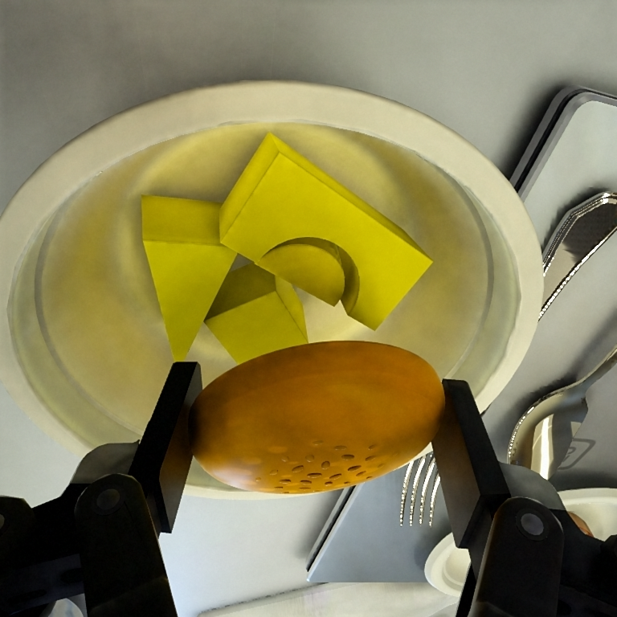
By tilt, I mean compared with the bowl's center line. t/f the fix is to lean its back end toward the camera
true
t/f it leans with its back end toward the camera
false
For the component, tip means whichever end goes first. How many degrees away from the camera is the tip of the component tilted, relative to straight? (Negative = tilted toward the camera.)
-11°
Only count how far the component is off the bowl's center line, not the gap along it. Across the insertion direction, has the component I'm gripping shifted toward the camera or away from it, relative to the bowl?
It has shifted away from the camera.
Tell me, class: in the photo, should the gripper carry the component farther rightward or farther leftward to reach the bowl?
It should carry it farther leftward.
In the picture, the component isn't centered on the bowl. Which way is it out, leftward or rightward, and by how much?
Rightward, 9.1 mm
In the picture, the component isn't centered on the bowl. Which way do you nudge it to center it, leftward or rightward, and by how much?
Leftward, 9.1 mm
